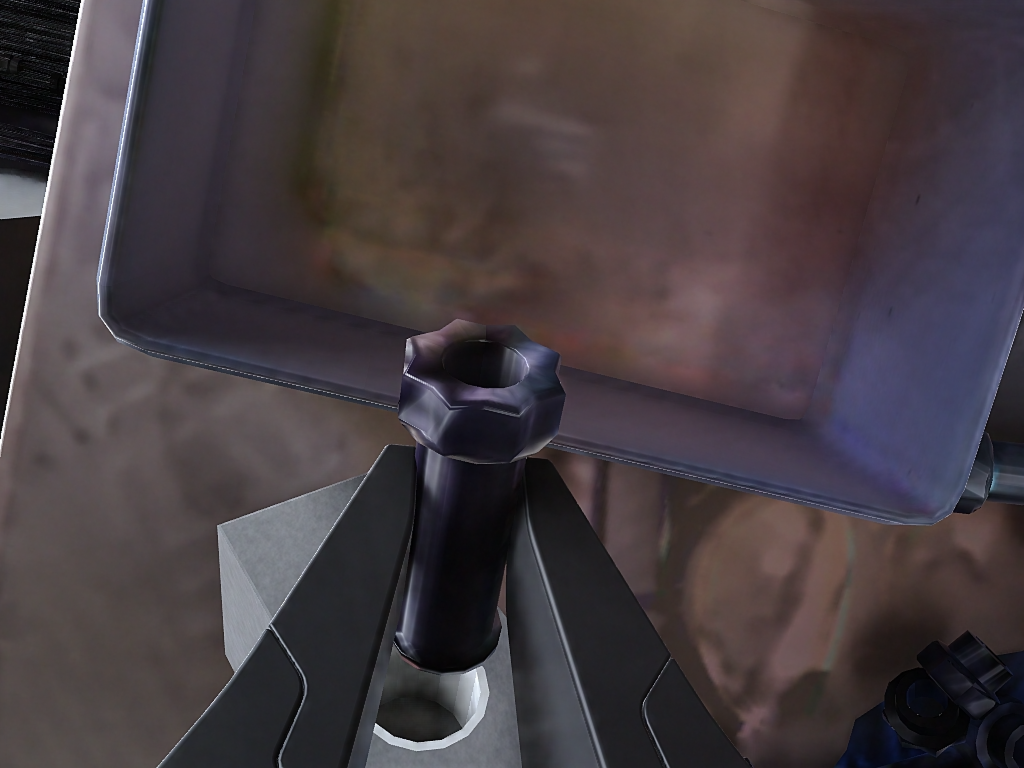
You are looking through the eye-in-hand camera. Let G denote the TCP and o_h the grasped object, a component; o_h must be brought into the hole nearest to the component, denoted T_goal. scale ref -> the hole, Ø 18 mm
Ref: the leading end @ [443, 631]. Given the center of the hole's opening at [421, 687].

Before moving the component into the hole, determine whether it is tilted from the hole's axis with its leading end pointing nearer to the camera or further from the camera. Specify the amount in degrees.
6 degrees nearer
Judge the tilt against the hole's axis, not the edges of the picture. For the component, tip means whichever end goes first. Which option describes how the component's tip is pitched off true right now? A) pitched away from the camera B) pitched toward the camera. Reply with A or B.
B
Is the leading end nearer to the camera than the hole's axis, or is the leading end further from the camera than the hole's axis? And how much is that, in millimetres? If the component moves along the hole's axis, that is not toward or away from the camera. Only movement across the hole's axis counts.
2.4 mm nearer
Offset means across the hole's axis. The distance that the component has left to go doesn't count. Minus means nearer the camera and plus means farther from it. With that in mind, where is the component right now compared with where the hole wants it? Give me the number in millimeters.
-2.4 mm
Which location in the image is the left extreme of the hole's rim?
[362, 678]
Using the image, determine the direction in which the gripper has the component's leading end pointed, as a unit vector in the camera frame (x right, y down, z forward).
[-0.14, 0.81, 0.57]
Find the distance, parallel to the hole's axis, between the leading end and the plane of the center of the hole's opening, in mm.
18.4 mm
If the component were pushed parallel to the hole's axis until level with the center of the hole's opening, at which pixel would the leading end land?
[431, 703]
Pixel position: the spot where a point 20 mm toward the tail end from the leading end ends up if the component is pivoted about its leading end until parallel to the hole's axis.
[459, 539]
